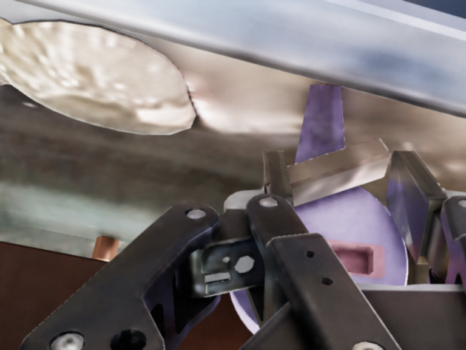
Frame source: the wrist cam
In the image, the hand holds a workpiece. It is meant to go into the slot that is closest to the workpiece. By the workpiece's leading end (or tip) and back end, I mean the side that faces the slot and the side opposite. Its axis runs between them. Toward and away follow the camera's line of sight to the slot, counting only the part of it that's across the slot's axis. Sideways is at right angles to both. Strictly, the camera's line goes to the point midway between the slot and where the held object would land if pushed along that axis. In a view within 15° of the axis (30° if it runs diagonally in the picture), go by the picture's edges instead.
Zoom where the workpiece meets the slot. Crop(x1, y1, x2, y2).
crop(200, 90, 430, 320)
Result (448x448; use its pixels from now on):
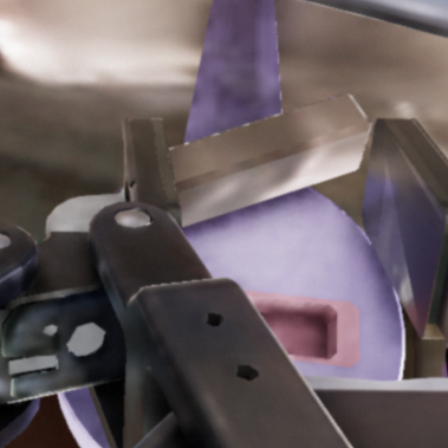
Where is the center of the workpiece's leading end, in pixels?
(256, 183)
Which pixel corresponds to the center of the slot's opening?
(222, 319)
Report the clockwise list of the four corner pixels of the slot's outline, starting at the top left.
(114, 280), (337, 305), (336, 360), (108, 333)
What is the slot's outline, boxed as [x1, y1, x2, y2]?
[108, 280, 337, 360]
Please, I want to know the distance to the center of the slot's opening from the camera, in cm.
17.2 cm
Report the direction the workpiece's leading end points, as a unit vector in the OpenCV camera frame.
[0.04, 0.58, 0.81]
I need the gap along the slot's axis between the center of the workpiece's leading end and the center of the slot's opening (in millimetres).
3.6
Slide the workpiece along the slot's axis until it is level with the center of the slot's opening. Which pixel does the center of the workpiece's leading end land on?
(254, 191)
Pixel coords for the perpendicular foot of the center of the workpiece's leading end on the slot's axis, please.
(225, 313)
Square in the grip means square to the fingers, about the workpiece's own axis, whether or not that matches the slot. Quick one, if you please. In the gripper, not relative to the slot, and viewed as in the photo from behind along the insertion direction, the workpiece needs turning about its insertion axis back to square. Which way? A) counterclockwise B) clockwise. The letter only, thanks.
B
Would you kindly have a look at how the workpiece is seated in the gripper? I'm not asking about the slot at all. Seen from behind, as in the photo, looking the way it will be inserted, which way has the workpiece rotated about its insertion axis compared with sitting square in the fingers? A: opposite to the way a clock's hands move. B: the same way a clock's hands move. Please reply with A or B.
A
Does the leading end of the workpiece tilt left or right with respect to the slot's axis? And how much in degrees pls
3° right
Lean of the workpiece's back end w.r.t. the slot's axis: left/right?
left
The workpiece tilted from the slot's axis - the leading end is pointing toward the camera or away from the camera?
toward
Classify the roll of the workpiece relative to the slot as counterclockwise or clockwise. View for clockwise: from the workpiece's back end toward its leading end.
counterclockwise
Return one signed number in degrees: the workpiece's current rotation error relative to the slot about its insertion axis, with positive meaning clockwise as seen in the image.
-28
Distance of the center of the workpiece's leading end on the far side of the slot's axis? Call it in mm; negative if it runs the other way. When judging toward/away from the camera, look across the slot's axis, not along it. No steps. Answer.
25.5
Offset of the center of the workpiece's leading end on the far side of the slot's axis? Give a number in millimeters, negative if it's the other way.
25.5
